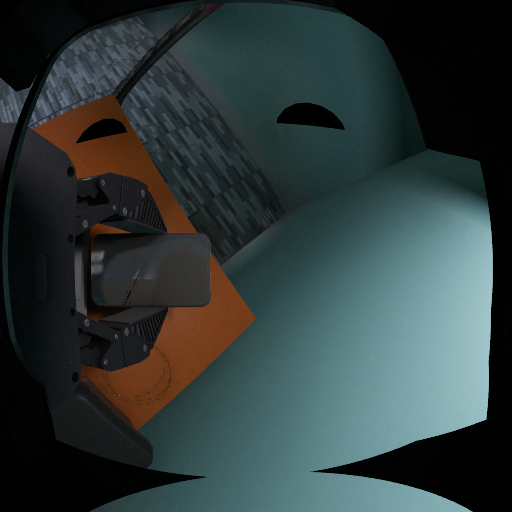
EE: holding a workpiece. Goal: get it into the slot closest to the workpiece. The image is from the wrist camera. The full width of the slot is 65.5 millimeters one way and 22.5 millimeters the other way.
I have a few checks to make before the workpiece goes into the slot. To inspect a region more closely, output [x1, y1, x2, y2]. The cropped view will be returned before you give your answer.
[20, 210, 230, 420]
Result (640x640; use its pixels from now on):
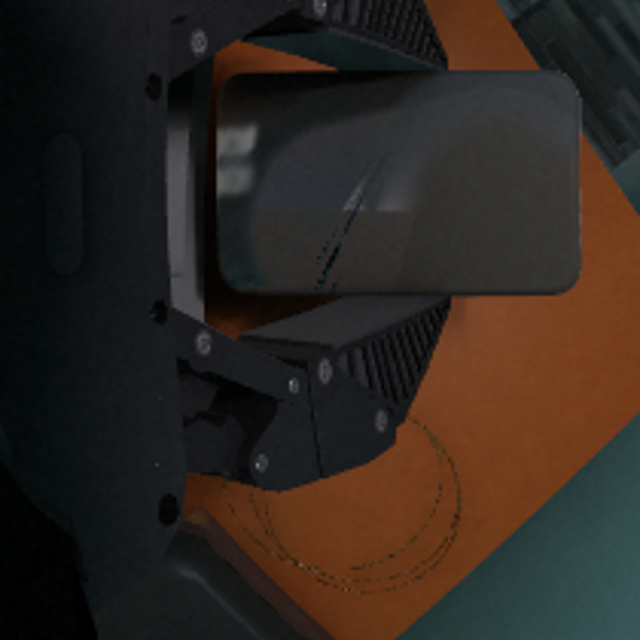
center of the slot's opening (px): [170, 166]
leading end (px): [225, 182]
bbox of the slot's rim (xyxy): [150, 48, 195, 277]
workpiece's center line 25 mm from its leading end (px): [302, 183]
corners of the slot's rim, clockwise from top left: [164, 48], [195, 69], [184, 277], [150, 276]
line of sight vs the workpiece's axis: 66°
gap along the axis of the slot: 21 mm
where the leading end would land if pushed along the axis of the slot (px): [165, 182]
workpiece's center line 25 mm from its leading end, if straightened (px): [302, 183]

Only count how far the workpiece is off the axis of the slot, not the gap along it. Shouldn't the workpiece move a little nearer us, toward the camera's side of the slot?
No

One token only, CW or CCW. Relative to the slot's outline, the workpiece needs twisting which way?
CW

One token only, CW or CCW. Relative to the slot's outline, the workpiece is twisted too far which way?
CCW

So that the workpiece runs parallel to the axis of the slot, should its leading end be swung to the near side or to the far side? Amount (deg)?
0°

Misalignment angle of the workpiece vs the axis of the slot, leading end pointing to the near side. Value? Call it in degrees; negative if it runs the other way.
0

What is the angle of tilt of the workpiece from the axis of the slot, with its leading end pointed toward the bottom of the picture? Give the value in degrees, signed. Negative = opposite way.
0

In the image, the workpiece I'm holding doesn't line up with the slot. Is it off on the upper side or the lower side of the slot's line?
lower

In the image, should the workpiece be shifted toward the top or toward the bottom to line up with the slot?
Toward the top
